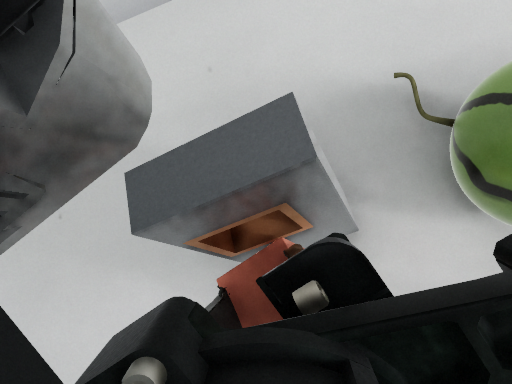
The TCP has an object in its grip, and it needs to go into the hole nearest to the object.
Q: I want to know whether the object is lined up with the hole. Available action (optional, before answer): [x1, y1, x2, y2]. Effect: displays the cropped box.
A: [130, 160, 350, 380]
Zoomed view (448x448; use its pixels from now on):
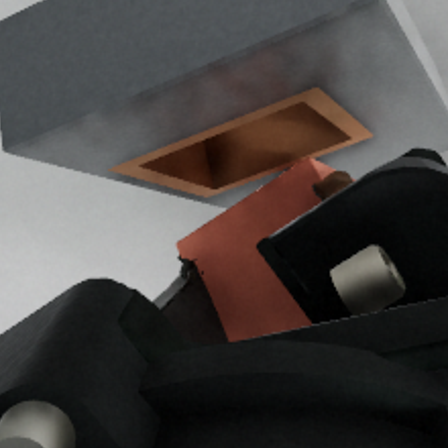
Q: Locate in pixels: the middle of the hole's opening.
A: (253, 151)
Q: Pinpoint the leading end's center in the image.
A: (271, 208)
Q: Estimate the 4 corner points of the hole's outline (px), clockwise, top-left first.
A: (136, 166), (303, 100), (352, 138), (214, 189)
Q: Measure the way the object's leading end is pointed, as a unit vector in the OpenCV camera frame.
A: [-0.44, -0.78, 0.45]
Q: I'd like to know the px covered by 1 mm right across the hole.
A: 4.7
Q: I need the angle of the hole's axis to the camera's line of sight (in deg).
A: 73.6
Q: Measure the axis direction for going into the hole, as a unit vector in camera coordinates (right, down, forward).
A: [-0.25, -0.88, 0.39]
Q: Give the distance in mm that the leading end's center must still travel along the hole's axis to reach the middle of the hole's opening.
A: 9.9 mm
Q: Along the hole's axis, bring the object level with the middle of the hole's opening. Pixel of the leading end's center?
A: (260, 167)
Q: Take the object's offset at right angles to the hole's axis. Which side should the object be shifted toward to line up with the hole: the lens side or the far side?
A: the lens side
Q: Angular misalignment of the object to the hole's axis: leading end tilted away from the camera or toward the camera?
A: away
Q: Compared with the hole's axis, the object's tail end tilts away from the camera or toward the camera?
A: toward
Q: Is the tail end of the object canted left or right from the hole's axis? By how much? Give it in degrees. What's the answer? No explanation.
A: 11.6 deg right
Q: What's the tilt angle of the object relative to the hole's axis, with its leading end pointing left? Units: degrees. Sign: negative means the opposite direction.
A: +11.6
